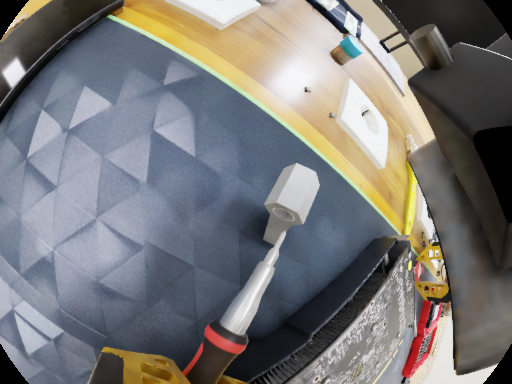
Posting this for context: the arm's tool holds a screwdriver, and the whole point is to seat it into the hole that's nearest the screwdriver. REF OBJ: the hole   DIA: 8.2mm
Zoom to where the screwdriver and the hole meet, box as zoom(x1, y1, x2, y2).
zoom(220, 180, 330, 290)
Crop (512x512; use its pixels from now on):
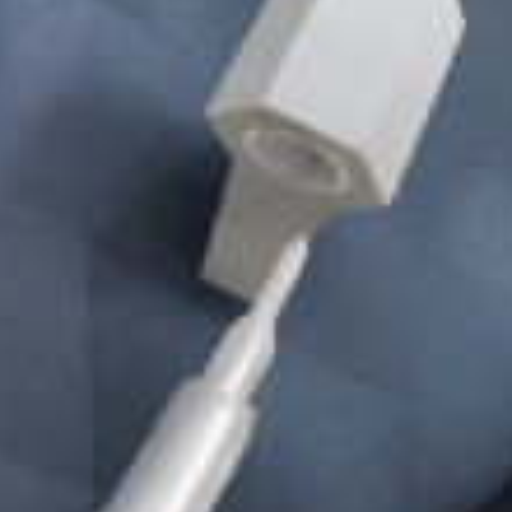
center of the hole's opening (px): [295, 161]
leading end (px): [305, 233]
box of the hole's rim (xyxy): [250, 132, 342, 189]
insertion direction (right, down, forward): [0.46, -0.78, 0.41]
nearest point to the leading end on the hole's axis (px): [277, 198]
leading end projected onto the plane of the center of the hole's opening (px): [322, 197]
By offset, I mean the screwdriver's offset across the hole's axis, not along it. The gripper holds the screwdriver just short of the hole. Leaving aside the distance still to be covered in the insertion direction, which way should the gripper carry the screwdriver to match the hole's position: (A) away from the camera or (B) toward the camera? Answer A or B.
B
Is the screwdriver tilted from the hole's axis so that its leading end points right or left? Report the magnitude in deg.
1 degree right
